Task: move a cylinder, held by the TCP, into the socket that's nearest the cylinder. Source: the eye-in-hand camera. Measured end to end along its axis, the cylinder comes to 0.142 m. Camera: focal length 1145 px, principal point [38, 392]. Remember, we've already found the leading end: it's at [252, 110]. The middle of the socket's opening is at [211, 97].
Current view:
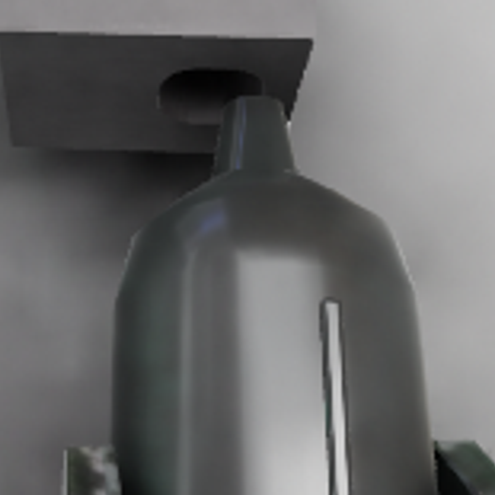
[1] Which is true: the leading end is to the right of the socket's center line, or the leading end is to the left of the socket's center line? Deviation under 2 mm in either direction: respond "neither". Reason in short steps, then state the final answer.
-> Leading end at [252, 110], socket at [211, 97]
Gap along the axis ≈ 4.0 mm
Pushed straight in, it lands at [252, 89]
Its miss has a component of 41.0 px to the right
Scale that way ≈ 6.11 px/mm
Offset = 41.0 / 6.11 = 6.7 mm
Answer: Right
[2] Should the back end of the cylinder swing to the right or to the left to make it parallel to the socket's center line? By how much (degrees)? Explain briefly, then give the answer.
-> Leading end at [252, 110]
50 mm back along its center line: [261, 403]
If it were straight, that would be at [249, 403]
The difference has a component of 11.7 px to the right
At about 6.75 px/mm, that's 11.7 / 6.75 = 1.7 mm
Its back end leans asin(1.7 / 50) = 2° that way, so its leading end points to the left
Answer: Left, 2 degrees
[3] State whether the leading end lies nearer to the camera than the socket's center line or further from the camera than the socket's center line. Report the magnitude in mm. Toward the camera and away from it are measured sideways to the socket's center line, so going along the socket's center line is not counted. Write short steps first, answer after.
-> Leading end at [252, 110], socket at [211, 97]
Gap along the axis ≈ 4.0 mm
Pushed straight in, it lands at [252, 89]
Its miss has a component of 6.7 px nearer to the camera
Scale that way ≈ 3.3 px/mm
Offset = 6.7 / 3.3 = 2.0 mm
Answer: Nearer, 2.0 mm
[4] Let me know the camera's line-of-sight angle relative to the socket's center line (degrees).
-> 58 degrees
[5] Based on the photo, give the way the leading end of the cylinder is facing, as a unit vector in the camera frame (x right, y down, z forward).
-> [0.03, -0.96, 0.29]
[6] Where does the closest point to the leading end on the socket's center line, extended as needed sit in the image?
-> [210, 118]
